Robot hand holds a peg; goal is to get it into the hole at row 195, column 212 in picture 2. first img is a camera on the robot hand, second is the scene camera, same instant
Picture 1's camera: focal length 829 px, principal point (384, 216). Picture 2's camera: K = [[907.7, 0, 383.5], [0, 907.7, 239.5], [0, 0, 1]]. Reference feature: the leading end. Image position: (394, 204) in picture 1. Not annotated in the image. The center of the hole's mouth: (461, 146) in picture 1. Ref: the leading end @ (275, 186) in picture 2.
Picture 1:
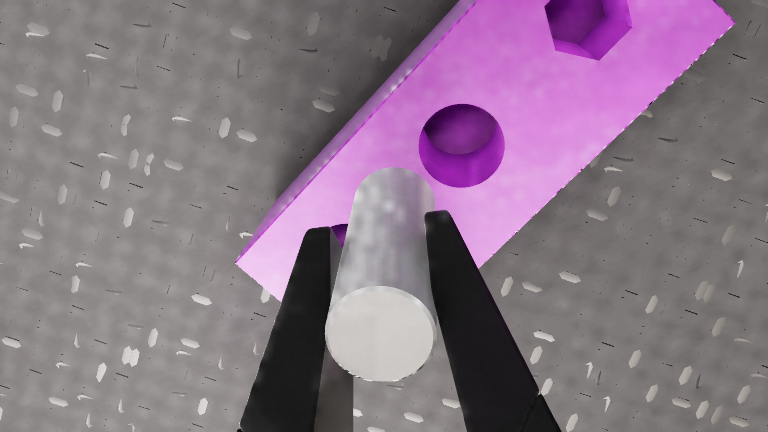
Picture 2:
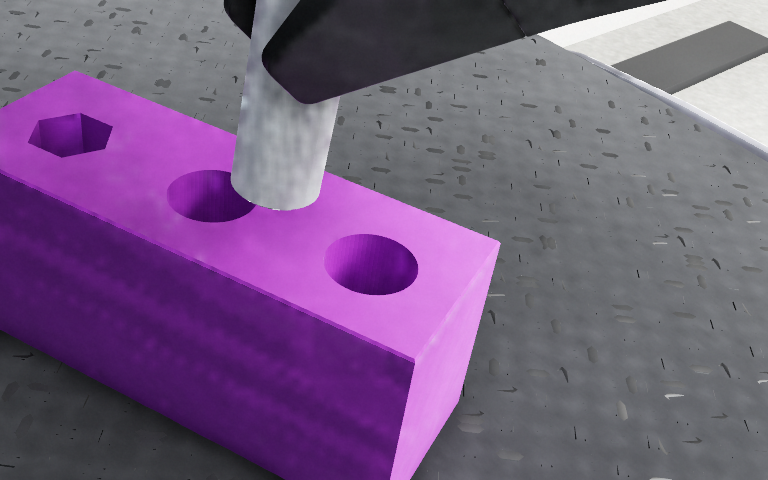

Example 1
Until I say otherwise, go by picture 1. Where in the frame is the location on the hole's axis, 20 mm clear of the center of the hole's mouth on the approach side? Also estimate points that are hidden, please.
(463, 171)

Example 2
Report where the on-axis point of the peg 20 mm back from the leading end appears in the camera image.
(389, 248)

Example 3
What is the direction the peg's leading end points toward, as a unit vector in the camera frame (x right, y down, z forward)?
[0.05, -0.40, 0.92]

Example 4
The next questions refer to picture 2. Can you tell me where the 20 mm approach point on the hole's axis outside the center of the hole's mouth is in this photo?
(214, 105)

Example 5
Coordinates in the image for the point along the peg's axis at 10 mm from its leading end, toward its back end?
(283, 138)

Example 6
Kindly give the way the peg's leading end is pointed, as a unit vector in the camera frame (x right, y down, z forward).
[-0.22, 0.80, 0.56]

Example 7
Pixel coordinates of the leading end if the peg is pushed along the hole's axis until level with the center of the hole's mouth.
(271, 233)

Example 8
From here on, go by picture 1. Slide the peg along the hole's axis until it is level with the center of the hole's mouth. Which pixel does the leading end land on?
(397, 189)

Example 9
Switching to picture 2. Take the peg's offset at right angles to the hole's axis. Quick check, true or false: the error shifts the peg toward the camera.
True

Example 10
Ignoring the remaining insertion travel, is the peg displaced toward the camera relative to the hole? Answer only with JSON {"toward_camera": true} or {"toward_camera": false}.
{"toward_camera": true}

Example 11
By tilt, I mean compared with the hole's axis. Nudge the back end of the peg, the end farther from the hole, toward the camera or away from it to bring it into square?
Toward the camera

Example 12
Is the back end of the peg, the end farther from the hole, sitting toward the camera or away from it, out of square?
Away from it

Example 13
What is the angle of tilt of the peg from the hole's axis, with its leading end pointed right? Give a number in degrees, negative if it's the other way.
-5
